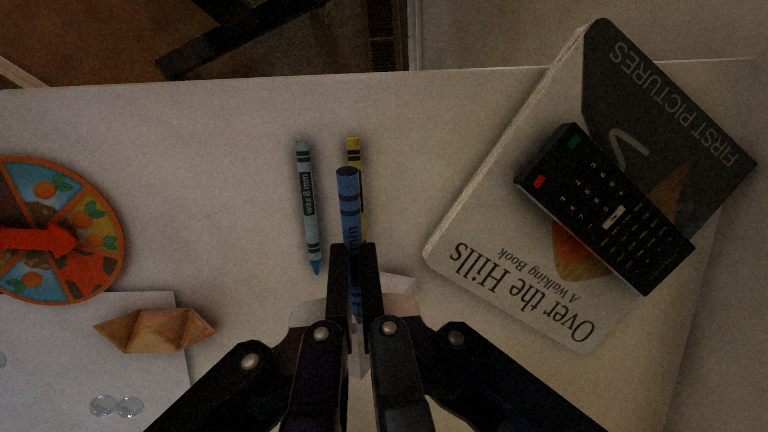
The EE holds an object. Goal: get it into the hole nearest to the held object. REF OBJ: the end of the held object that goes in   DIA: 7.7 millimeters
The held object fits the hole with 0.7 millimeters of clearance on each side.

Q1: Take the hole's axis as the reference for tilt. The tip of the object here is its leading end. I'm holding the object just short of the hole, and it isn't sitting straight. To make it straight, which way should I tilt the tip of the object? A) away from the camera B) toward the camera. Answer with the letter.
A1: B

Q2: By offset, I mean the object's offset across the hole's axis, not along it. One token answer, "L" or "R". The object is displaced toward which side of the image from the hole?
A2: R

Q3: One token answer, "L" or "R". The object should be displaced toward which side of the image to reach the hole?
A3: L
